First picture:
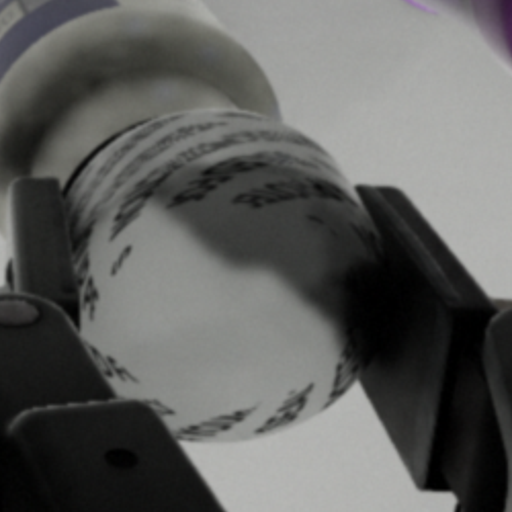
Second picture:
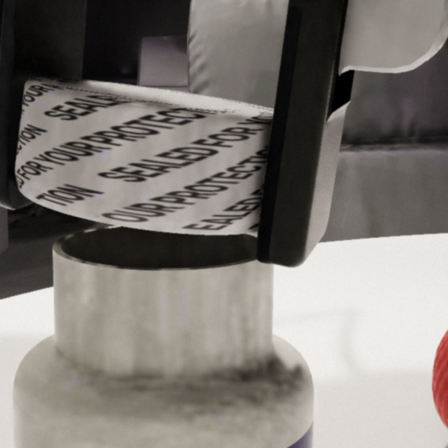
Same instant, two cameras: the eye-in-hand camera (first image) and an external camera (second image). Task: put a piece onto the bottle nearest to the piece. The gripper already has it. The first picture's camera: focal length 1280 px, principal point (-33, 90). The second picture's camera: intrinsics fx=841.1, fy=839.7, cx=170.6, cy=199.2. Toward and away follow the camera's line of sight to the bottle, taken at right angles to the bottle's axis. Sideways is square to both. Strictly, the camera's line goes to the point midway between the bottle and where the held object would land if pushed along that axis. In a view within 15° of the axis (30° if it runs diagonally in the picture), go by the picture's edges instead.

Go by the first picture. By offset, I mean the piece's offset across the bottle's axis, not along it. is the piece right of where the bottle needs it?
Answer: yes
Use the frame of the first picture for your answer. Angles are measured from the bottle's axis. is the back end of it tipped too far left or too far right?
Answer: left
